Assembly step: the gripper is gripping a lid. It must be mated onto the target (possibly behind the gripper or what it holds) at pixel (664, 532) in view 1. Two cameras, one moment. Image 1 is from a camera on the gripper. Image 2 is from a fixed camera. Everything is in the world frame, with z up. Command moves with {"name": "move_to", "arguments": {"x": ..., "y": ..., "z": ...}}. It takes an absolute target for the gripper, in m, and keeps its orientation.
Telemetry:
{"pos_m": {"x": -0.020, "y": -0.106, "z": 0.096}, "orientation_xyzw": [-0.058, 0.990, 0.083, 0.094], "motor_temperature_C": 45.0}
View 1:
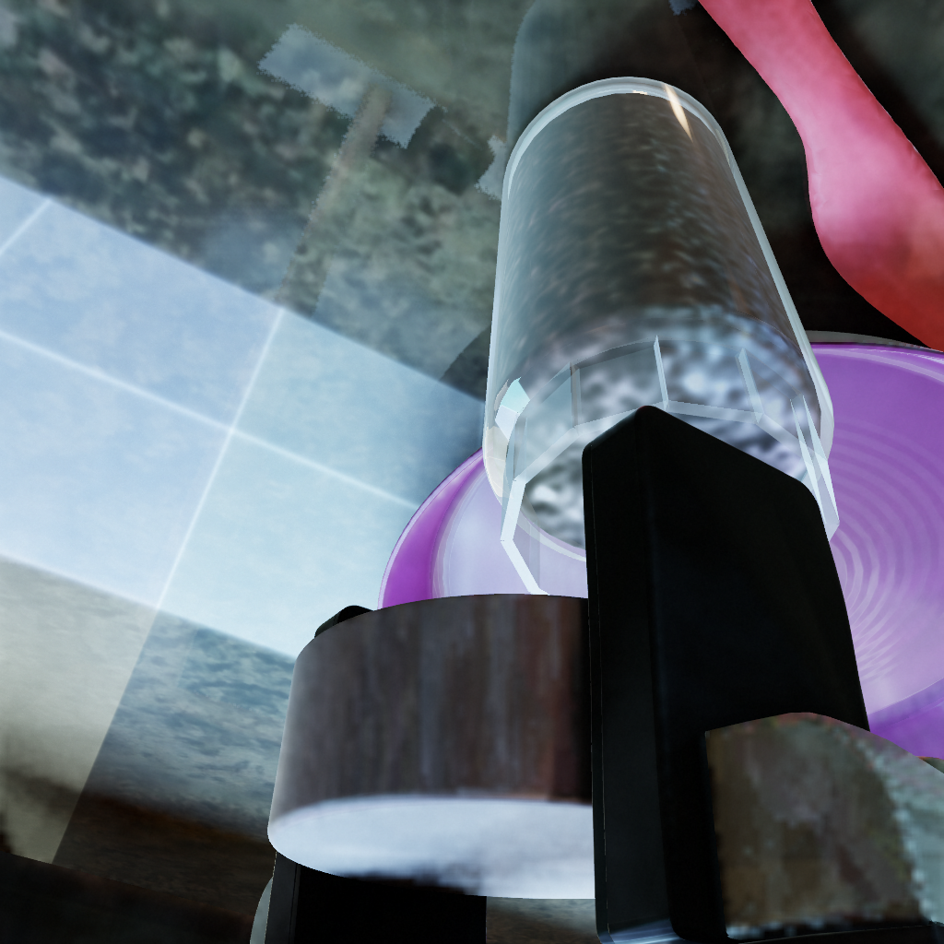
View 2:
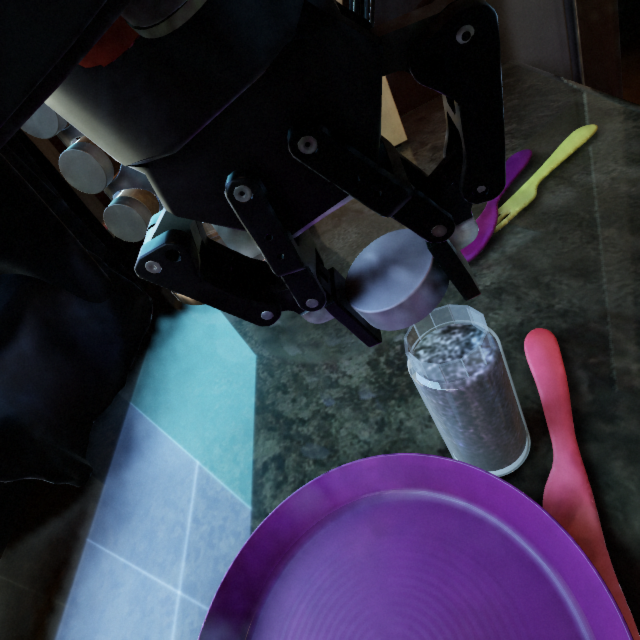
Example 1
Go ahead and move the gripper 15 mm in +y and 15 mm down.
{"name": "move_to", "arguments": {"x": -0.020, "y": -0.091, "z": 0.081}}
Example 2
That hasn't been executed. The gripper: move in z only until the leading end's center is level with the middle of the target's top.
{"name": "move_to", "arguments": {"x": -0.020, "y": -0.106, "z": 0.075}}
